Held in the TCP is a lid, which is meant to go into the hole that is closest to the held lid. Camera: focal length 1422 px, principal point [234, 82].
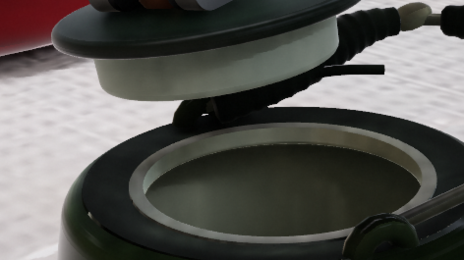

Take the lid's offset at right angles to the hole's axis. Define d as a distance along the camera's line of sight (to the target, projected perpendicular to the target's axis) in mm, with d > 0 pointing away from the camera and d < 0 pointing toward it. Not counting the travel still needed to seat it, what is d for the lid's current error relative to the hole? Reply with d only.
9

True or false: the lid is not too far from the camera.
False

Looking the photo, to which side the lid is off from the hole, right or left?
Left

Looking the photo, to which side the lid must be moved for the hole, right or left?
Right

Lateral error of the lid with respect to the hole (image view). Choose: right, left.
Left

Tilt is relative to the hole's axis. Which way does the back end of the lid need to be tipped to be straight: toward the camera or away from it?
The back end needs to be tipped toward the camera.

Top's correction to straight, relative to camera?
4° toward the camera.

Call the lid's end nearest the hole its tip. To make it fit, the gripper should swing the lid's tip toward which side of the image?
Left

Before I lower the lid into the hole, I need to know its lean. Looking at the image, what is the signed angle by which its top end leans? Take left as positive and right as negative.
7°
